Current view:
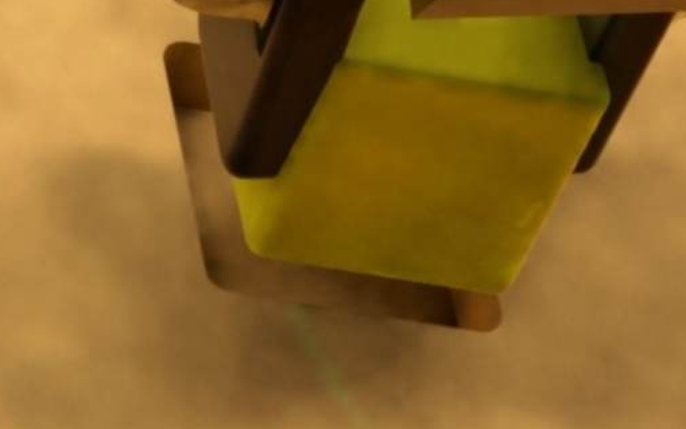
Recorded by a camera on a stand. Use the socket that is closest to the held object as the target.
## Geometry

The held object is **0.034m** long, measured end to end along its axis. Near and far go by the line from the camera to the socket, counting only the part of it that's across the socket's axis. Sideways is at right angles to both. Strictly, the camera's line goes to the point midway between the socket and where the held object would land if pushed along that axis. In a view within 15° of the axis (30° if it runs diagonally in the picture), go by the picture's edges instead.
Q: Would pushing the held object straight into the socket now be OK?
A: No. Move the held object 1.4 mm to the left and 3.1 mm further from the camera. Then guide it straight in.
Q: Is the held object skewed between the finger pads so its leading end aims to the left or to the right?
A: left
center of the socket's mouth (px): [331, 185]
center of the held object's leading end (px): [355, 166]
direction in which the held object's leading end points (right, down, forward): [-0.26, 0.59, 0.77]
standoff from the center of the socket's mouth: 8.6 mm
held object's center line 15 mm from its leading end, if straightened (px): [396, 83]
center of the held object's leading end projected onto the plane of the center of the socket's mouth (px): [332, 211]
